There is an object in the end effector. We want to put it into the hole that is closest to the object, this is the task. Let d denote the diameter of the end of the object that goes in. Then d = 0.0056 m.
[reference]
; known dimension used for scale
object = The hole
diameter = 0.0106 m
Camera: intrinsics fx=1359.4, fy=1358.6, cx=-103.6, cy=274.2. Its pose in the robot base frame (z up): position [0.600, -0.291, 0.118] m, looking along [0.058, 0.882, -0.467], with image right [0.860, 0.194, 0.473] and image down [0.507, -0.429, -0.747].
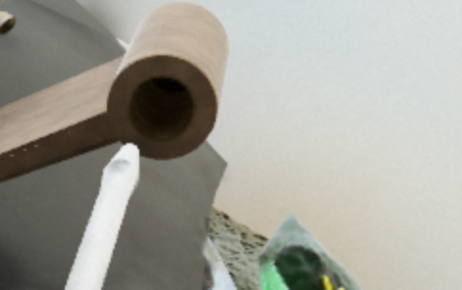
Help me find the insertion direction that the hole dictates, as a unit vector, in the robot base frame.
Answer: [0.08, 1.00, 0.00]
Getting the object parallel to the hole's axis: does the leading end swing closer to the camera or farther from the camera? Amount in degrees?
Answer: Farther, 1 degree
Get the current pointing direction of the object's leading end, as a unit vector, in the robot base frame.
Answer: [0.07, 1.00, 0.02]
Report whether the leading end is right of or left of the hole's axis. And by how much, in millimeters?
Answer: Left, 2.6 mm
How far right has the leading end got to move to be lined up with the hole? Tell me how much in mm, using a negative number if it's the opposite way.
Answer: 2.6
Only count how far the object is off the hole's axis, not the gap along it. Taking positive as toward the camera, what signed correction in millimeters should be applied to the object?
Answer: +6.2 mm
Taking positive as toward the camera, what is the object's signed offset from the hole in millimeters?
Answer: -6.2 mm
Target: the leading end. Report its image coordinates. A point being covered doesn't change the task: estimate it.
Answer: (129, 152)
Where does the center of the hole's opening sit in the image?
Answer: (161, 108)
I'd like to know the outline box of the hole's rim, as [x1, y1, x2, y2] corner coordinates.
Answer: [129, 77, 193, 139]
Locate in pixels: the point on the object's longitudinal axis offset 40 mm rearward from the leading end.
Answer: (98, 247)
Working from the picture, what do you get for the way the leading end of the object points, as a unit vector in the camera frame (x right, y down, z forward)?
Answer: [0.26, -0.41, 0.88]
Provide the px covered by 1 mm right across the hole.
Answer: 6.0
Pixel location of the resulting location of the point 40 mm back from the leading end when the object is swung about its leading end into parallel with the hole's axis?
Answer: (98, 242)
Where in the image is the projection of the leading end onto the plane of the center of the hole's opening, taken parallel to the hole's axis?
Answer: (135, 137)
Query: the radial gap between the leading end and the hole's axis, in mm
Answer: 6.7 mm
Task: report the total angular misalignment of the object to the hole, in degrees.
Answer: 1 degree
